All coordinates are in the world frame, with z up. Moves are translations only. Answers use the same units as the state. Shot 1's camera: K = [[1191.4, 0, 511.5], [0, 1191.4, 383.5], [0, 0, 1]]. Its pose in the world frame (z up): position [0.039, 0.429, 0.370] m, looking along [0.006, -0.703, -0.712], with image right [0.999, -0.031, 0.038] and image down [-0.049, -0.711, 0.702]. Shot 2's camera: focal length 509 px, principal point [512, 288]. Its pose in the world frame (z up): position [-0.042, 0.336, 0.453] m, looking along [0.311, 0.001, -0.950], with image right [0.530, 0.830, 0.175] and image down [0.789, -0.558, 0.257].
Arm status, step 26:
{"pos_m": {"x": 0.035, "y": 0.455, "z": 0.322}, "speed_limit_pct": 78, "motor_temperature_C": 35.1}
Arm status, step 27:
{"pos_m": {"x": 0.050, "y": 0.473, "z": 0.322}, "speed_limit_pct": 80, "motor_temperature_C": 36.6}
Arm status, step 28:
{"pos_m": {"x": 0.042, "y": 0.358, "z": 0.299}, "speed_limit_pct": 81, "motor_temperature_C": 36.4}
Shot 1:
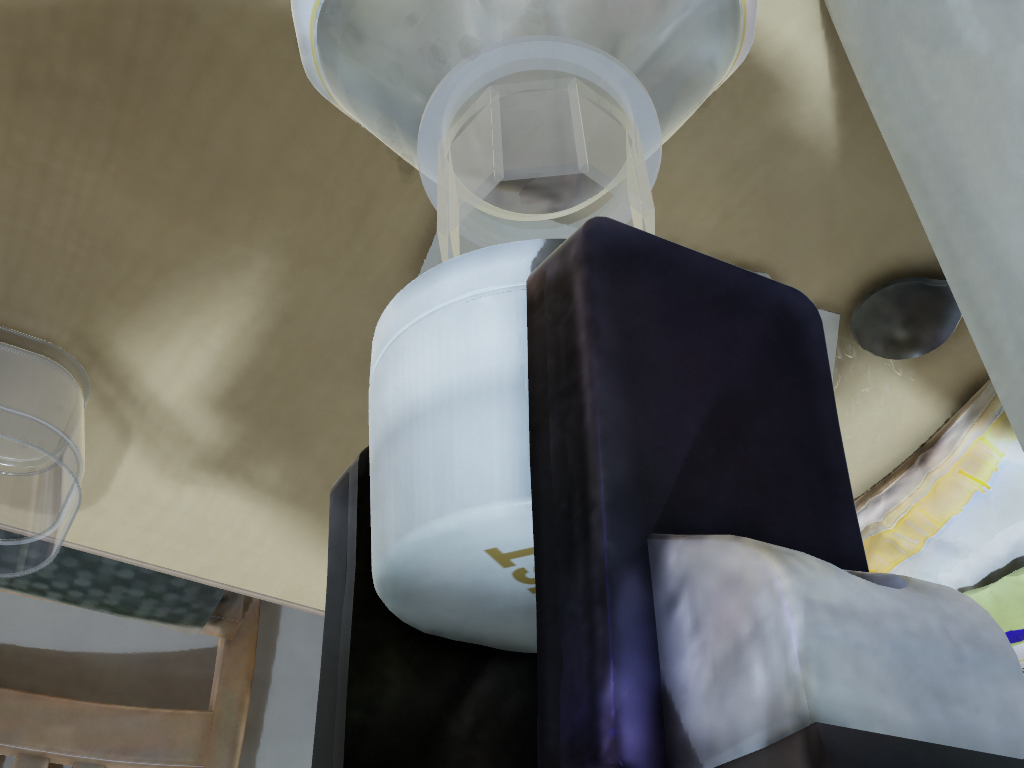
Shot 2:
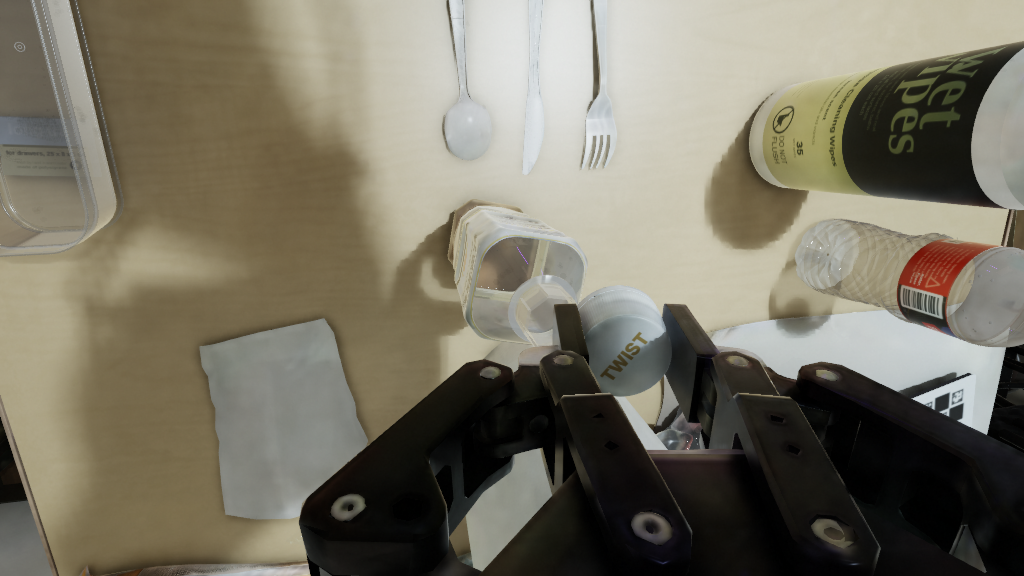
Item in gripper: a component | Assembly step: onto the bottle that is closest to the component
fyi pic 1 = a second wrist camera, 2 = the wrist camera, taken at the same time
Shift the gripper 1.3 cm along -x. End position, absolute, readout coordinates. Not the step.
{"x": 0.029, "y": 0.358, "z": 0.299}
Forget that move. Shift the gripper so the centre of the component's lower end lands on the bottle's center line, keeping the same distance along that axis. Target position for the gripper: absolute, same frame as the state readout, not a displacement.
{"x": 0.044, "y": 0.342, "z": 0.299}
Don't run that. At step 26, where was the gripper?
{"x": 0.035, "y": 0.455, "z": 0.322}
